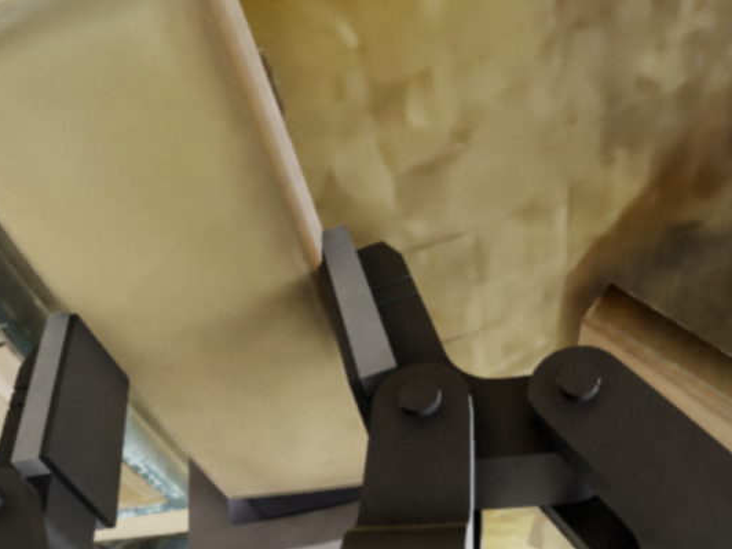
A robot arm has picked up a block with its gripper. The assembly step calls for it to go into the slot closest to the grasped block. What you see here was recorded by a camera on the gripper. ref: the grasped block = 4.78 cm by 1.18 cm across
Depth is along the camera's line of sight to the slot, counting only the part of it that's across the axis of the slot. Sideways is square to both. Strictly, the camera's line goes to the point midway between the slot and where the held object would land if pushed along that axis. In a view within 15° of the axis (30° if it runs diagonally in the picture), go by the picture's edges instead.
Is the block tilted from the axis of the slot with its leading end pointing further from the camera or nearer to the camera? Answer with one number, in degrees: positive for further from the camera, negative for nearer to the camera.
1
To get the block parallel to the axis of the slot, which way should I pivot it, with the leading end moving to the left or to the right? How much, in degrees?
right, 1°
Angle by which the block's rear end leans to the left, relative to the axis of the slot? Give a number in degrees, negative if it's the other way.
-1
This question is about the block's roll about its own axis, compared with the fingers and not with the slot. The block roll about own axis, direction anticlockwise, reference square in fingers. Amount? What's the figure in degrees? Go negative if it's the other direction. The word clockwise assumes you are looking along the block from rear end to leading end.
-9
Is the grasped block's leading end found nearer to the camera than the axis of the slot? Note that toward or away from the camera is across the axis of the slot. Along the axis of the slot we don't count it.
no
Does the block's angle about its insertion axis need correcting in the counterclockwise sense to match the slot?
Yes.
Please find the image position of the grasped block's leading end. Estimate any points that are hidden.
[310, 473]
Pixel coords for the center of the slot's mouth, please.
[316, 484]
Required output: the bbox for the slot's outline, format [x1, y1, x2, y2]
[227, 437, 414, 526]
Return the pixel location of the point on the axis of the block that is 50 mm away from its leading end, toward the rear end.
[255, 383]
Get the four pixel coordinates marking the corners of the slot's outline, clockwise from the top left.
[227, 478], [402, 437], [414, 487], [229, 526]
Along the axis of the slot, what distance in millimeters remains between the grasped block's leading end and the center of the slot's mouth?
3.1 mm
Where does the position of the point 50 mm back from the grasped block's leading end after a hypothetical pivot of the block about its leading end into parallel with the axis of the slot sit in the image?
[251, 383]
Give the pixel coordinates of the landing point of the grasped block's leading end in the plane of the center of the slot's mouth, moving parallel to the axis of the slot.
[313, 477]
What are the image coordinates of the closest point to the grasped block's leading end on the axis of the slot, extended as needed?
[313, 480]
